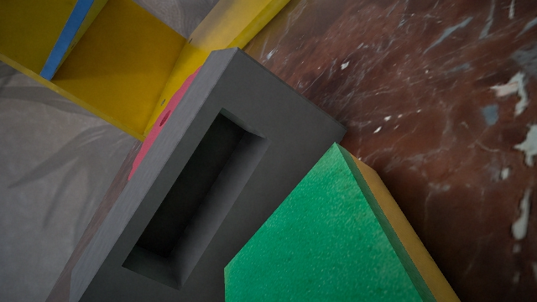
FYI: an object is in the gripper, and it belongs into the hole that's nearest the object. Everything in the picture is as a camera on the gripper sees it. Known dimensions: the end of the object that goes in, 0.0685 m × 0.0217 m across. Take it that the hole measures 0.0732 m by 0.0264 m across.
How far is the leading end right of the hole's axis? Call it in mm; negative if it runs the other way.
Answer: 33.3
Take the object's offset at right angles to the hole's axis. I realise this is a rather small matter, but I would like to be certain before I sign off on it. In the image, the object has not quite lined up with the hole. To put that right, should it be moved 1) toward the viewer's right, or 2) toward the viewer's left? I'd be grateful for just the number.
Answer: 2
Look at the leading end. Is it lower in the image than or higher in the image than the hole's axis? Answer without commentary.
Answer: Lower
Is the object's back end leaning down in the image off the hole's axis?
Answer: Yes
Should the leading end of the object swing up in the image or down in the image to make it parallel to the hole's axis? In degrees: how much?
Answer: Down, 17.1 deg
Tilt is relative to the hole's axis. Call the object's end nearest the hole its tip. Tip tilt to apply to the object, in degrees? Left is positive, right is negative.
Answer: +13.3°
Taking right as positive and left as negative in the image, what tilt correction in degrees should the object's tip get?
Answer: -13.3°
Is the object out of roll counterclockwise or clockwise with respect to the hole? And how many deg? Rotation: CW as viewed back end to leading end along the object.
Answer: Counterclockwise, 1.1 deg
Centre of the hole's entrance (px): (200, 200)
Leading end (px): (297, 220)
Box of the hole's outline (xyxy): [121, 106, 272, 291]
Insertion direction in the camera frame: [-0.36, -0.17, 0.92]
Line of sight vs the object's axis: 37.9 deg
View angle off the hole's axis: 20.5 deg
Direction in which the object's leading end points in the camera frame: [-0.12, -0.46, 0.88]
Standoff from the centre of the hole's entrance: 21.2 mm
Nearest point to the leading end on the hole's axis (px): (213, 216)
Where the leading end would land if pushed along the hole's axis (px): (276, 205)
